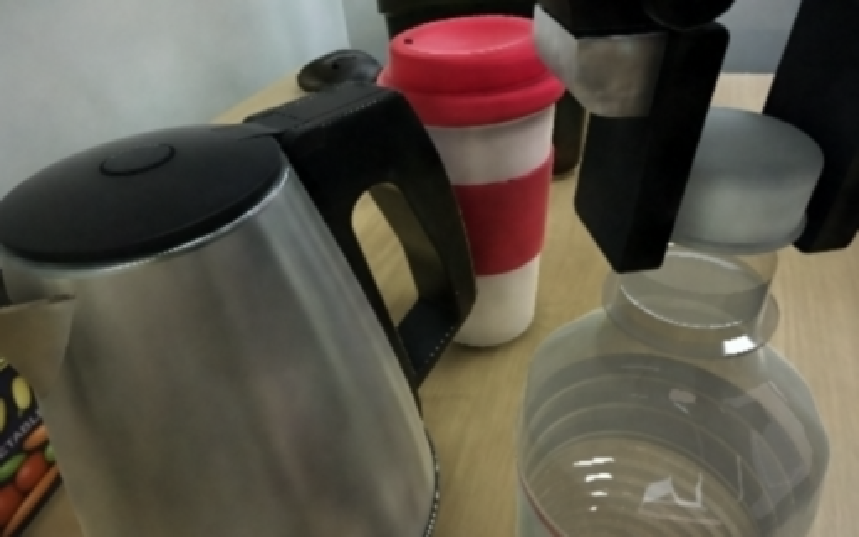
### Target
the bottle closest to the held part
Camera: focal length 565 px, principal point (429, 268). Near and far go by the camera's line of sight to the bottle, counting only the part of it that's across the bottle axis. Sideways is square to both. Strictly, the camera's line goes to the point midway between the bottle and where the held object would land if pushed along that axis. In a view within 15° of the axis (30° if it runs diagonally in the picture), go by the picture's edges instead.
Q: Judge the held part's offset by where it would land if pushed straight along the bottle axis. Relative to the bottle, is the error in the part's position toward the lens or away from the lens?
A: Away from the lens

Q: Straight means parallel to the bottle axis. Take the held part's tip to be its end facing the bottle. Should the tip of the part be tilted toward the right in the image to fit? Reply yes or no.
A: yes

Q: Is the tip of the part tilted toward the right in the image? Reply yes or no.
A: no

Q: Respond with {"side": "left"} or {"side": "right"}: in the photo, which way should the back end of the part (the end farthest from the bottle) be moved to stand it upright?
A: {"side": "left"}
